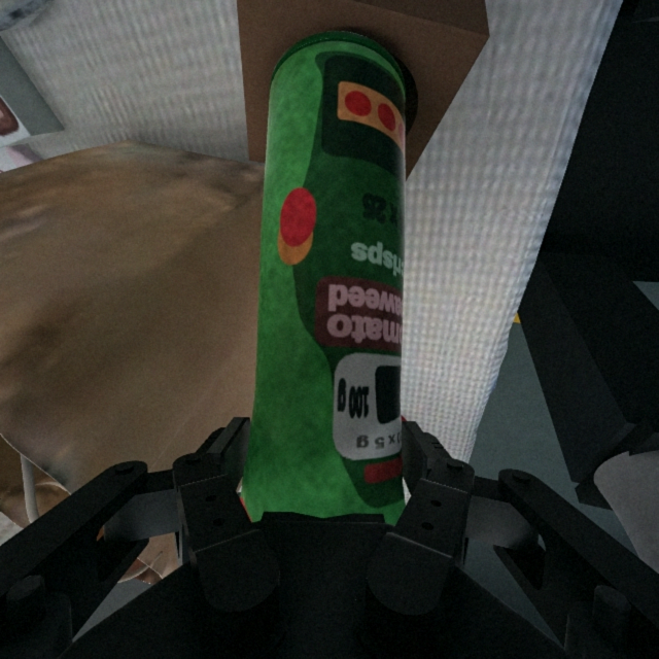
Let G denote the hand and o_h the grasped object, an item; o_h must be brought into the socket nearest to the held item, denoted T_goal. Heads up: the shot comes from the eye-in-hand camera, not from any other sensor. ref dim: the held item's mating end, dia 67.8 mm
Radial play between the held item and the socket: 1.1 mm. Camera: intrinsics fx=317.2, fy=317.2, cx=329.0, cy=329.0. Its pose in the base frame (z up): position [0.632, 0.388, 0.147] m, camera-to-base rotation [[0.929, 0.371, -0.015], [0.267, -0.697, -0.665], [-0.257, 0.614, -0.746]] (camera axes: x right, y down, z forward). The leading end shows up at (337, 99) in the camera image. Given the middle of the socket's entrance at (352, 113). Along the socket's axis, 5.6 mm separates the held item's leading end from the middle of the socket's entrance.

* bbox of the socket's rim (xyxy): [289, 42, 418, 162]
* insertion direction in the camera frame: [0.04, -0.96, 0.27]
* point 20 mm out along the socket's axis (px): (351, 142)
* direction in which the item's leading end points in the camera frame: [0.04, -0.99, 0.14]
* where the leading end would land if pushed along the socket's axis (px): (337, 90)

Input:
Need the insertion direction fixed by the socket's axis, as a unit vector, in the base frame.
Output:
[-0.32, 0.50, -0.80]

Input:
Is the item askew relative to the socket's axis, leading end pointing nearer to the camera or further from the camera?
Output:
nearer

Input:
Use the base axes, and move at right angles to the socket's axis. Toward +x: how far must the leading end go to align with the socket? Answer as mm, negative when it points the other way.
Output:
9

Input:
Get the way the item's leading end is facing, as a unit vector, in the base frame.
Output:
[-0.33, 0.61, -0.72]

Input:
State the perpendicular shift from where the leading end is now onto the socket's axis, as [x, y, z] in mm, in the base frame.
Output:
[9.0, -8.3, -8.8]

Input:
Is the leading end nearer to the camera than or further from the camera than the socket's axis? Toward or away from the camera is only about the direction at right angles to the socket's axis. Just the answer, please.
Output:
nearer

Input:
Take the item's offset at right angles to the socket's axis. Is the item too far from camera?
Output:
No

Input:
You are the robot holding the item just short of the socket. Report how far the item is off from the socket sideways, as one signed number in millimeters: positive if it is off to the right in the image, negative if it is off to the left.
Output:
-8 mm

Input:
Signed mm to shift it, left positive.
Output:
-8 mm
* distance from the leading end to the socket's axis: 15 mm
